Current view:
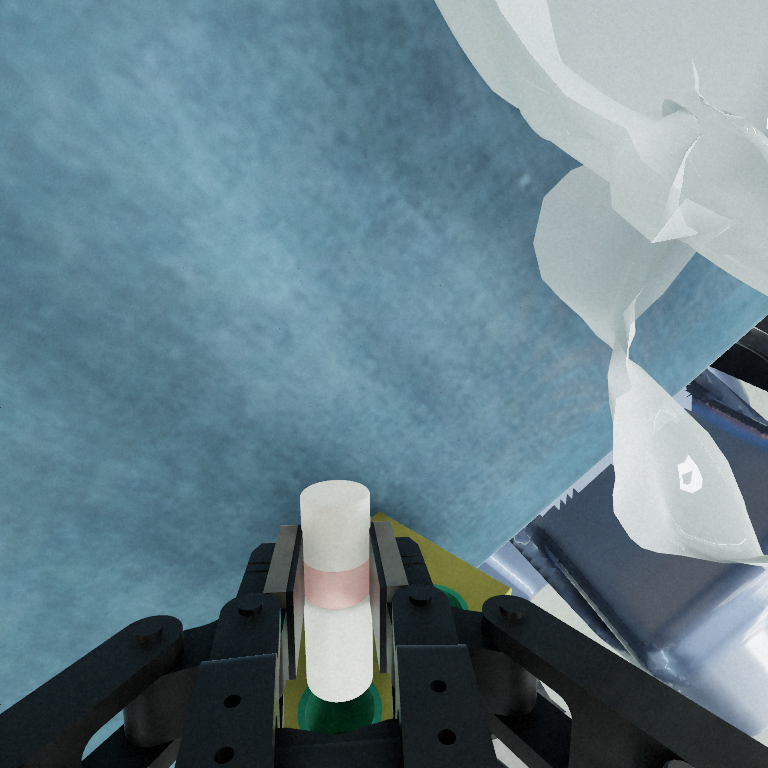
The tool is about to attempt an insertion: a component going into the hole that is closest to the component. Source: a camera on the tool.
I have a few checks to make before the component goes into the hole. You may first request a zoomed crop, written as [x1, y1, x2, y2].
[180, 358, 590, 768]
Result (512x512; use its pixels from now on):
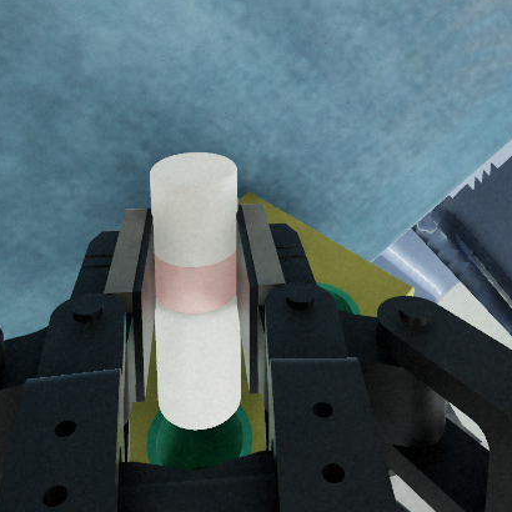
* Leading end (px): (200, 399)
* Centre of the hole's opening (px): (199, 437)
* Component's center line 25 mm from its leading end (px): (197, 306)
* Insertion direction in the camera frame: [-0.01, 0.91, 0.42]
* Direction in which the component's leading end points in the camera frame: [0.01, 0.98, 0.19]
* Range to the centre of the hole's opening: 19.0 cm
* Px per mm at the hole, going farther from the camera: 3.9
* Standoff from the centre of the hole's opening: 14.2 mm
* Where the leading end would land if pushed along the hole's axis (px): (201, 436)
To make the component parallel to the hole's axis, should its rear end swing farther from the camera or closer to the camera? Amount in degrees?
14 degrees closer
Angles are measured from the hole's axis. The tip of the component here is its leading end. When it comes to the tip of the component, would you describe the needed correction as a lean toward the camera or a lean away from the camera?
Away
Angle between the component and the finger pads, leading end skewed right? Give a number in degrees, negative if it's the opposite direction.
+1
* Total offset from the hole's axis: 0.5 mm
